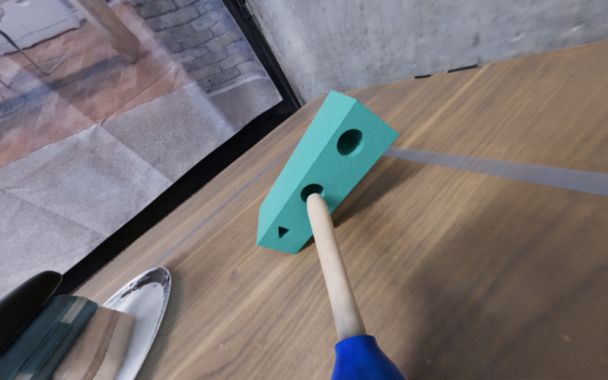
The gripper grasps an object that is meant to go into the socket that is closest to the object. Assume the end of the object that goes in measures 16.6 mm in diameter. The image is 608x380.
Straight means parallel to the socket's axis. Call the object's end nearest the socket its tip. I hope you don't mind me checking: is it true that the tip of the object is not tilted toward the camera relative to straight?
Yes
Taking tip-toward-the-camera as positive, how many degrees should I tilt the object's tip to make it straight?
2 degrees
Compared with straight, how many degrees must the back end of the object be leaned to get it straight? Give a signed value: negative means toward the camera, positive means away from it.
+2°
